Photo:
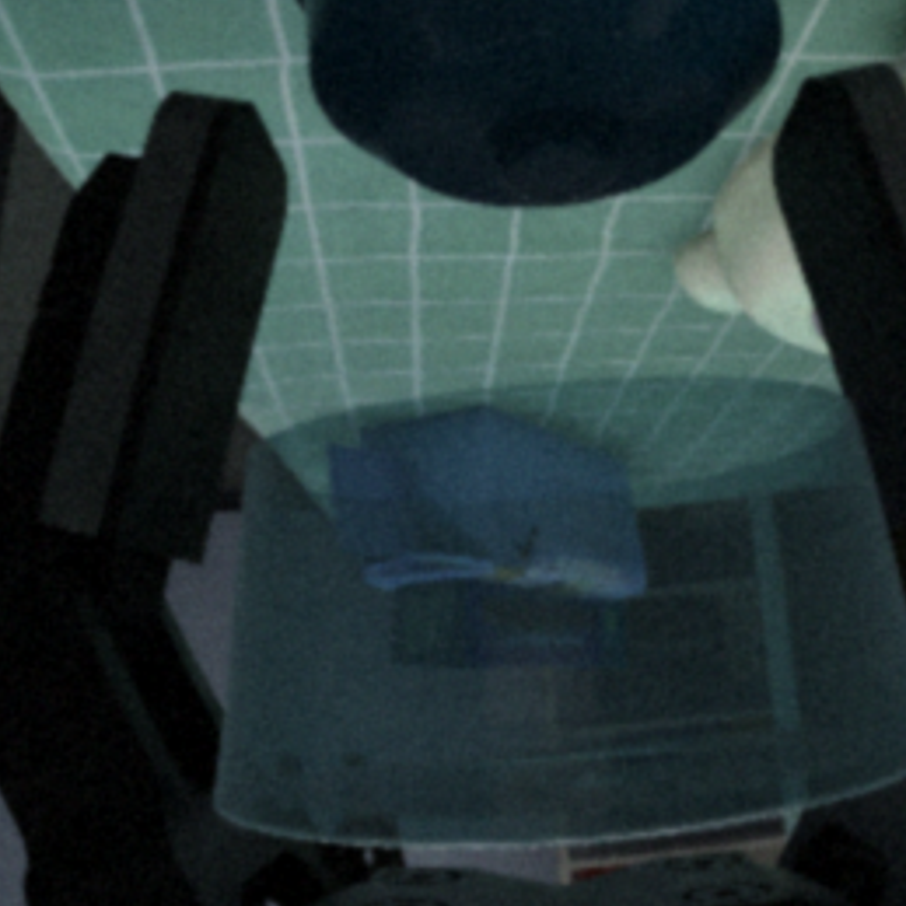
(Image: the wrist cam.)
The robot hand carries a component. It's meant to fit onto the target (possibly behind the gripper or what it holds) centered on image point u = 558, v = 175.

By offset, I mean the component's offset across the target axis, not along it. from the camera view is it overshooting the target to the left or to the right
to the left
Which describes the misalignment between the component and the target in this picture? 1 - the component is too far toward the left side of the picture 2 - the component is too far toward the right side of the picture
1
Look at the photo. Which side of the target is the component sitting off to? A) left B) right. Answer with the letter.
A
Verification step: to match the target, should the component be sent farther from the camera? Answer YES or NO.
NO
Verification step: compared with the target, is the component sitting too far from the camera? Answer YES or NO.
YES
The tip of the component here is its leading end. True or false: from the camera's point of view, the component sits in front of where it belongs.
False
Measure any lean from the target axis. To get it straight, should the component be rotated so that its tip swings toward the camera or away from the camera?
Away from the camera
